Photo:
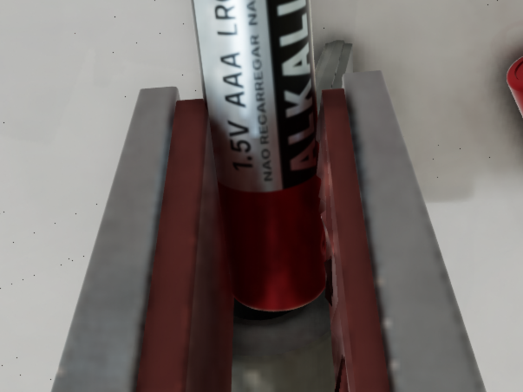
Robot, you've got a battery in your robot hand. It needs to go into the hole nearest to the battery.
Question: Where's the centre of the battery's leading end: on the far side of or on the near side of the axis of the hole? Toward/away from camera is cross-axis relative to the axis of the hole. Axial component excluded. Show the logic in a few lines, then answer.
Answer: Leading end at (278, 291), hole at (260, 281)
Gap along the axis ≈ 3.1 mm
Pushed straight in, it lands at (280, 311)
Its miss has a component of 32.1 px to the near side
Scale that way ≈ 6.97 px/mm
Offset = 32.1 / 6.97 = 4.6 mm
Answer: Near side

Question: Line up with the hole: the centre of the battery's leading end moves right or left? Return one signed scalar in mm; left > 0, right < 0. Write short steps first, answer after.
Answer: Leading end at (278, 291), hole at (260, 281)
Gap along the axis ≈ 3.1 mm
Pushed straight in, it lands at (280, 311)
Its miss has a component of 16.7 px right
Scale that way ≈ 9.26 px/mm
Offset = 16.7 / 9.26 = 1.8 mm
Answer: 1.8

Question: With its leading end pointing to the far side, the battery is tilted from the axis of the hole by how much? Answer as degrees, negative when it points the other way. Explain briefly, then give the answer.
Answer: Leading end at (278, 291)
20 mm back along its center line: (261, 113)
If it were straight, that would be at (262, 132)
The difference has a component of 22.7 px to the far side
At about 6.27 px/mm, that's 22.7 / 6.27 = 3.6 mm
Its tail end leans asin(3.6 / 20) = 10° that way, so its leading end points to the near side
Answer: -10
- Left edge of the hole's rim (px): (211, 286)
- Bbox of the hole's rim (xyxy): [211, 246, 310, 320]
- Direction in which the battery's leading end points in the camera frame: [0.11, 0.90, 0.42]
